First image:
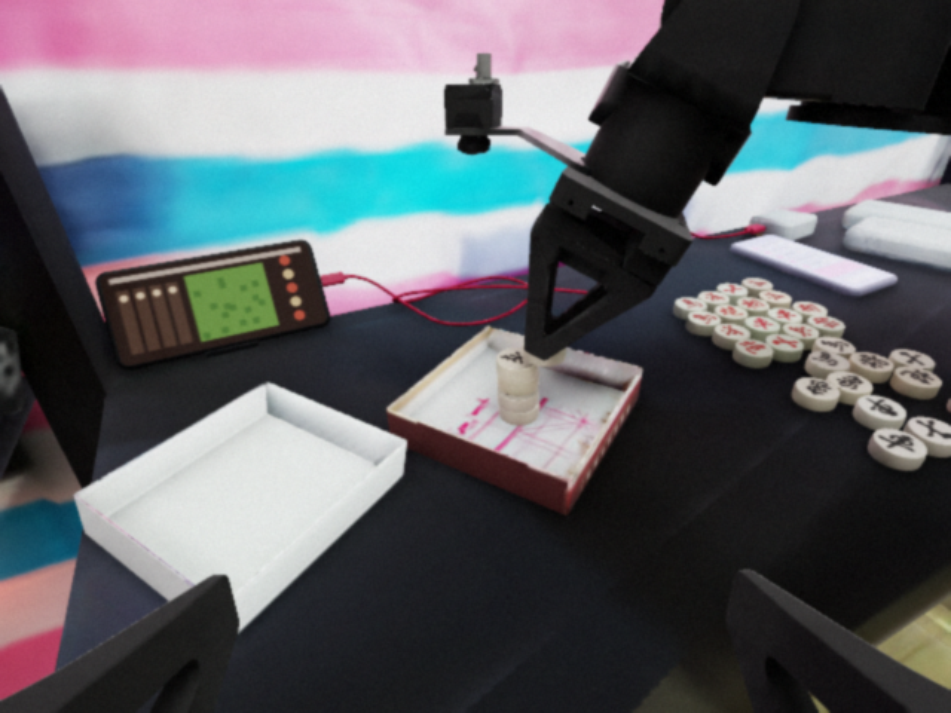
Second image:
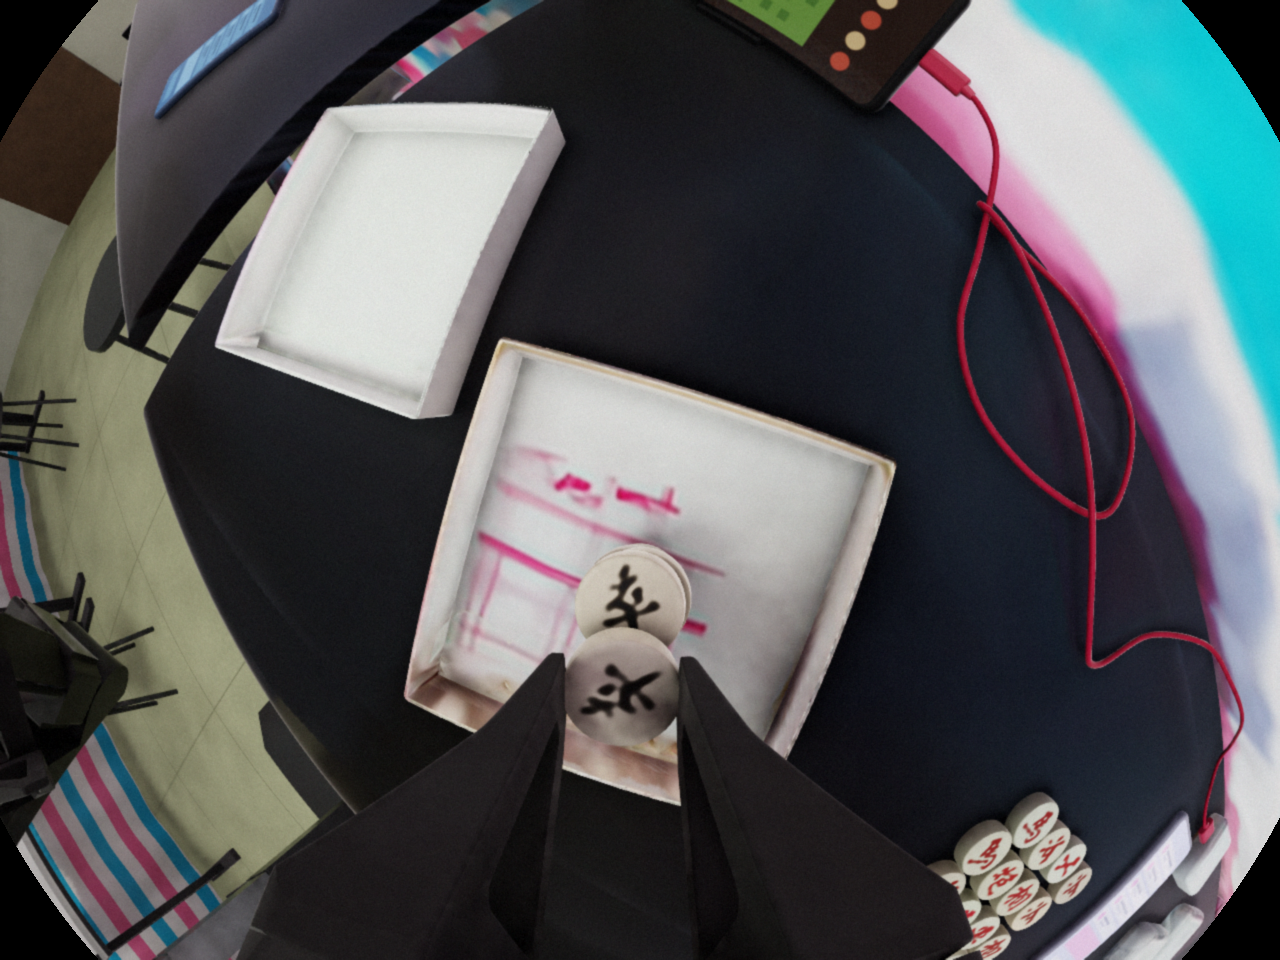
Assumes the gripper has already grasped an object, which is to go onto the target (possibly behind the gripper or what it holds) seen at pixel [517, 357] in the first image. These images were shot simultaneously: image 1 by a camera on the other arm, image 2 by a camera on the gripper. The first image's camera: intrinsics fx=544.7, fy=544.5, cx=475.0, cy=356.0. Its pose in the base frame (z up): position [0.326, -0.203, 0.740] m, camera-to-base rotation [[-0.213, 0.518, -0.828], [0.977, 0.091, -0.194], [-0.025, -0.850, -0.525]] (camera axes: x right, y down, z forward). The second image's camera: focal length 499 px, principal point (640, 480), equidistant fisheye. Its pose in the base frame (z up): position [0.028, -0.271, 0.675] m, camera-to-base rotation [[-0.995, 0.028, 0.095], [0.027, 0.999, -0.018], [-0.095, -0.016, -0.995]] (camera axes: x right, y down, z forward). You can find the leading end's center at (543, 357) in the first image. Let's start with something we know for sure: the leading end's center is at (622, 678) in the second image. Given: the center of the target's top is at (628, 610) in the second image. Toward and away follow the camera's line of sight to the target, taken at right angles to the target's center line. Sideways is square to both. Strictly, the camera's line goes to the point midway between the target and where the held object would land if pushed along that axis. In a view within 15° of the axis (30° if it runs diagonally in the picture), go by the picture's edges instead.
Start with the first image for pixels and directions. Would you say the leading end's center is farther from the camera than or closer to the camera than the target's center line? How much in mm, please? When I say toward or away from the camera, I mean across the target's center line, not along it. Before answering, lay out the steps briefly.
The first image: leading end at (543, 357), target at (517, 357)
The second image: leading end at (622, 678), target at (628, 610)
Let g be the gap along the axis, d the offset away from the first image's camera, and s the offset to the right in the first image
s ≈ 15.9 mm
In the first image it looks 0.6 mm out along the axis: 0.85 g + 0.53 d - 0.01 s = 0.6
In the second image it looks 6.0 mm across the axis (right is positive): 0.84 d + 0.55 s = 6.0
Solving: g = 2.9 mm, d = -3.3 mm
Answer: 3.3 mm closer
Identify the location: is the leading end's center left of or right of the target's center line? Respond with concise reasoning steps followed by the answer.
Leading end at (543, 357), target at (517, 357)
Gap along the axis ≈ 3.0 mm
Pushed straight on, it lands at (543, 361)
Its miss has a component of 26.1 px right
Scale that way ≈ 1.64 px/mm
Offset = 26.1 / 1.64 = 15.9 mm
Answer: right
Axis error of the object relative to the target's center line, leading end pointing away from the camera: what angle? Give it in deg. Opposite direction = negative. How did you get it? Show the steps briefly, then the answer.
If it were straight, the object would be seen about 58° from end-on
It's seen about 64° from end-on
Its back end leans 64 - 58 = 6° farther from the camera, so its leading end points closer to the camera
Answer: -6
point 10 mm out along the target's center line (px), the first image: (517, 343)
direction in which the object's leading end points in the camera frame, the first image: [-0.01, 0.90, 0.43]
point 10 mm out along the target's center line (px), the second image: (622, 621)
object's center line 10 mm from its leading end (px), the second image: (621, 695)
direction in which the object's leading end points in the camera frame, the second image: [-0.01, 0.00, 1.00]
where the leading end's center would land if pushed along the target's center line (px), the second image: (624, 673)
